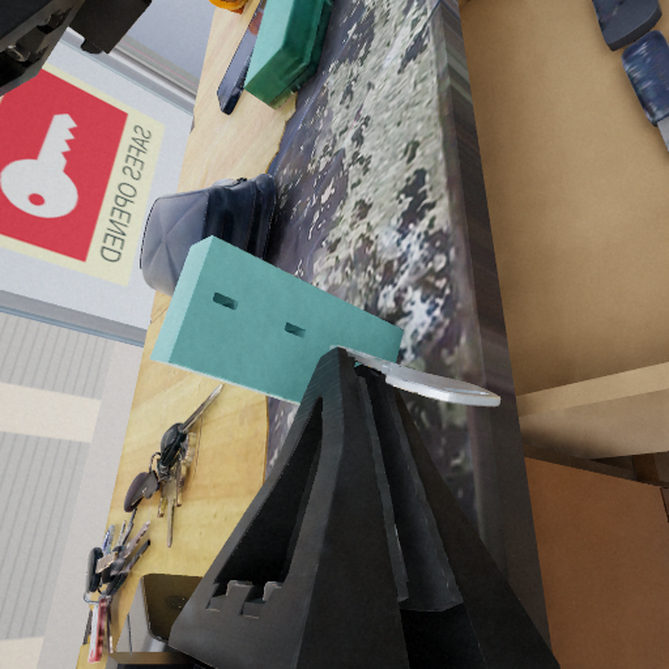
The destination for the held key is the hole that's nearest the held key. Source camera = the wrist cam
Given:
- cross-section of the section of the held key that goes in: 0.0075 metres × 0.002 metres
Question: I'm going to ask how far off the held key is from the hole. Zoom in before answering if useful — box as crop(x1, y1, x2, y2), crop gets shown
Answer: crop(240, 260, 390, 410)
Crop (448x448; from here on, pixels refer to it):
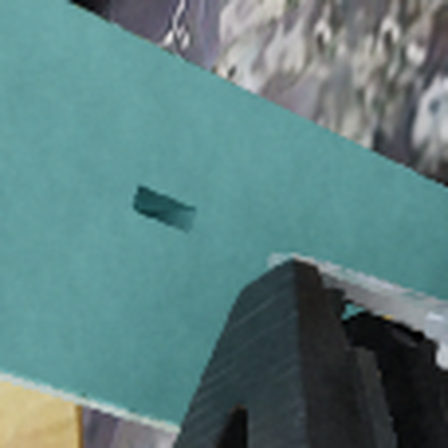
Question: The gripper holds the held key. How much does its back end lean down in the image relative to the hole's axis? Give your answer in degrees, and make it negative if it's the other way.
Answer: +9
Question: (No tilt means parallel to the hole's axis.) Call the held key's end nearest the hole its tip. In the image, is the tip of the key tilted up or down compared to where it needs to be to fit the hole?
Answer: up
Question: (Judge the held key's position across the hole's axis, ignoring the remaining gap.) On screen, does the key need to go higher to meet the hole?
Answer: Yes
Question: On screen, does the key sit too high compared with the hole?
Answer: No
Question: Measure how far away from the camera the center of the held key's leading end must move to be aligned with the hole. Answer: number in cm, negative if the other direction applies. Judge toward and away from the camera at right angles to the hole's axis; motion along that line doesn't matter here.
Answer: +0.05
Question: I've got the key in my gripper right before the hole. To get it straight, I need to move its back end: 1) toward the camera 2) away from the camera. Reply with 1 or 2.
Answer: 2
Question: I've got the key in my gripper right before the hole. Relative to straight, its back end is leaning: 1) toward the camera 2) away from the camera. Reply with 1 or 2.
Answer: 1
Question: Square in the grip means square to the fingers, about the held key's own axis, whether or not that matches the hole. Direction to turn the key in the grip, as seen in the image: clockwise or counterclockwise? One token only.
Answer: clockwise
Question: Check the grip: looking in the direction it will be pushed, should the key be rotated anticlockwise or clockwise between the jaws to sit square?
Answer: It should be rotated clockwise between the jaws.
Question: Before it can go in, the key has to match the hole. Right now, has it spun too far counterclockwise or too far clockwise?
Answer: counterclockwise
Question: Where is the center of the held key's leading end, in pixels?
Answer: [278, 259]
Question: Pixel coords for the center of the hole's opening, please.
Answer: [164, 209]
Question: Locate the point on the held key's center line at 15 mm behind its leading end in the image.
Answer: [351, 286]
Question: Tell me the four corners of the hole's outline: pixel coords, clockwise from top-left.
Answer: [139, 184], [197, 209], [189, 233], [131, 210]
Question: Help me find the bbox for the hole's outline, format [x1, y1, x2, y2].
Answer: [131, 184, 197, 233]
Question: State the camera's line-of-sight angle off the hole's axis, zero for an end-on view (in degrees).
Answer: 31°
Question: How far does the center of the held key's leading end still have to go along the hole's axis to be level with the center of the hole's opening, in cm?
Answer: 2.44 cm
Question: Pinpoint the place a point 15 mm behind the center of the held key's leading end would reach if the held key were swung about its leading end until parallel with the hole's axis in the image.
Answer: [366, 261]
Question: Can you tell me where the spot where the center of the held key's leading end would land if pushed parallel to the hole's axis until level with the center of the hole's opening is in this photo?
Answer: [161, 256]
